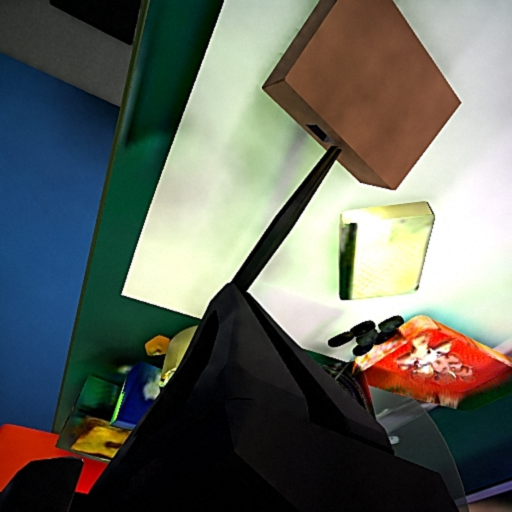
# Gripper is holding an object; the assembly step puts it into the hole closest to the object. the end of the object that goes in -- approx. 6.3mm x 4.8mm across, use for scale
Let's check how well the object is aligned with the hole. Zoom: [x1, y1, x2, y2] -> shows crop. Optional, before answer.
[290, 110, 390, 210]
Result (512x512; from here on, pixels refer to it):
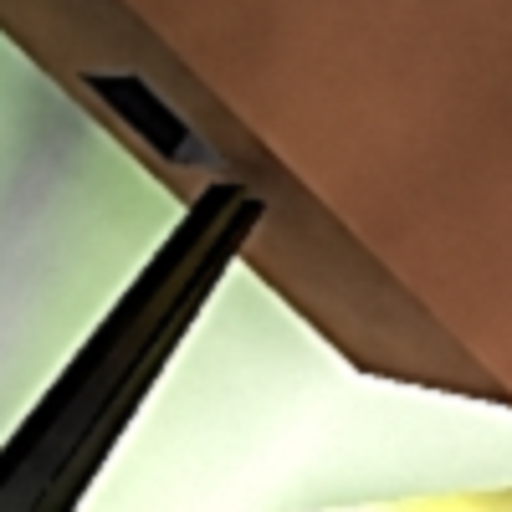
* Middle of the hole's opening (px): (153, 120)
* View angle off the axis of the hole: 73°
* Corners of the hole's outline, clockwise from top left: (83, 78), (136, 75), (224, 163), (168, 160)

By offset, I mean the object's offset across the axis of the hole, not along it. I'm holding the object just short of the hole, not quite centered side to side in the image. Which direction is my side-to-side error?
Rightward.

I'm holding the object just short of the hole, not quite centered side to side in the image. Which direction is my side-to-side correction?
Leftward.

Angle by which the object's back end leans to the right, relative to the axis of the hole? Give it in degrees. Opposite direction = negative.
0

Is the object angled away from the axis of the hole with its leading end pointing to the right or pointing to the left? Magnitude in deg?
0°
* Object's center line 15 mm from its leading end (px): (127, 351)
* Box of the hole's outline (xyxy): [83, 75, 224, 163]
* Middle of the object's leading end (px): (239, 193)

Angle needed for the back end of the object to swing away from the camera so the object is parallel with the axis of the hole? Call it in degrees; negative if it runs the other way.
-1

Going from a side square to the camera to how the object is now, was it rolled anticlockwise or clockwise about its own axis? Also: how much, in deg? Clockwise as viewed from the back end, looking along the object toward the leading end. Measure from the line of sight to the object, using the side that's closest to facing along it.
Can't tell exactly from this view: somewhere between 53° clockwise and 22° clockwise. I'd look again from closer, or from another side.
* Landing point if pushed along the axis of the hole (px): (251, 175)

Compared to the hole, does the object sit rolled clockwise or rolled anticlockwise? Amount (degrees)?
Hard to tell from this view: probably between 16° clockwise and 15° anticlockwise. I'd look again from closer, or from another side.
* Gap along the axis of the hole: 1.6 mm
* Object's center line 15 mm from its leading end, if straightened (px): (126, 350)
